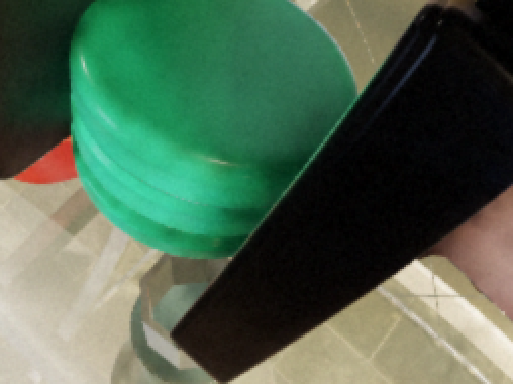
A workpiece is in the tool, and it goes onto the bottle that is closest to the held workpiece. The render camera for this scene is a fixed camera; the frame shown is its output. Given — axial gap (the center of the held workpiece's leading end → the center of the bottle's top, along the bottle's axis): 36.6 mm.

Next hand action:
Tilt the workpiece's top 12 deg left and 6 deg away from the camera, pivoting on its bottom. Then push it straight on.
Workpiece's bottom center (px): (192, 151)
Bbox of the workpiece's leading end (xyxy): [73, 66, 301, 260]
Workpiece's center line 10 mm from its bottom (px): (212, 90)
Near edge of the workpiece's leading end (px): (190, 260)
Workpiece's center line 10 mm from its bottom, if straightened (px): (188, 80)
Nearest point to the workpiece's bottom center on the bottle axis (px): (194, 151)
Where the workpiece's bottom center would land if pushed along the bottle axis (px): (193, 294)
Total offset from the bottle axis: 0.3 mm
